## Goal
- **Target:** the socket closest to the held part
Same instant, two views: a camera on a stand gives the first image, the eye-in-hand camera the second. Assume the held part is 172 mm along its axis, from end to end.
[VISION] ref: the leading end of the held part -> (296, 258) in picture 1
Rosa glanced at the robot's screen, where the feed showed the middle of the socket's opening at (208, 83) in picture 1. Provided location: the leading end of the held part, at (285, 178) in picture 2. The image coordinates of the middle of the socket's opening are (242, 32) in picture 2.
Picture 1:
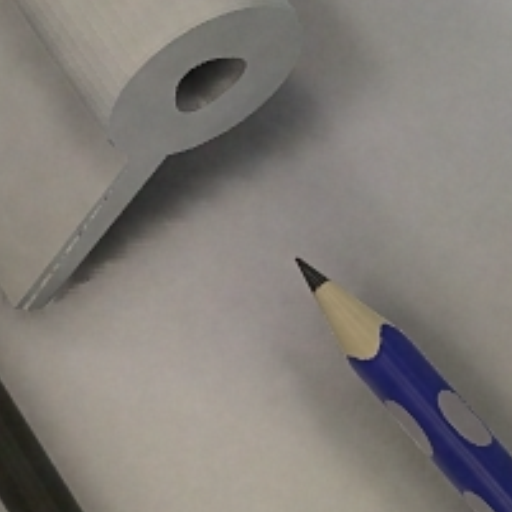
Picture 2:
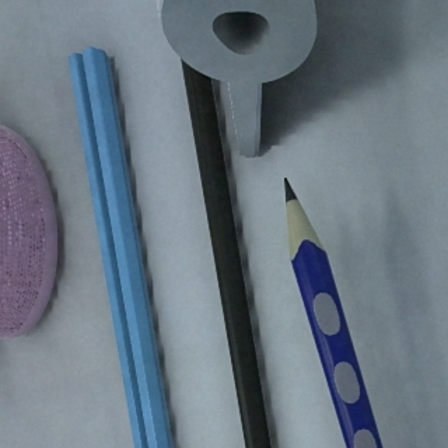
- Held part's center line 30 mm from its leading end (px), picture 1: (462, 449)
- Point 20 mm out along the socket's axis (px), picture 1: (298, 209)
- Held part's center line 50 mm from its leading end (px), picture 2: (356, 422)
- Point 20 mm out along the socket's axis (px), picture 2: (260, 150)
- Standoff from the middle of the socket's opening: 21.4 mm
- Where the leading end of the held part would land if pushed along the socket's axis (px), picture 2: (267, 64)
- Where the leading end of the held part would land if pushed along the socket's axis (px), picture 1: (202, 124)
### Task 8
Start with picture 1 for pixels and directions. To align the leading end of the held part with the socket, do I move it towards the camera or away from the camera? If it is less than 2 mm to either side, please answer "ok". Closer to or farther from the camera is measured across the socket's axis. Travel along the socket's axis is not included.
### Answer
Towards
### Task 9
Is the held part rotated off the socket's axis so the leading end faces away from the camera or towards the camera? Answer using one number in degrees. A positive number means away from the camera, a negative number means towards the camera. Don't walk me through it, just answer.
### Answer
-5.8
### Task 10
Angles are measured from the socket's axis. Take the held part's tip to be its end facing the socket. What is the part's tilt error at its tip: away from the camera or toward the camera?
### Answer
The tip is off by 5.8° toward the camera.
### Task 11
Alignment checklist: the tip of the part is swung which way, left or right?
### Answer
left
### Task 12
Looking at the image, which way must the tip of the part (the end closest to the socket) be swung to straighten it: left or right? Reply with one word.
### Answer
right
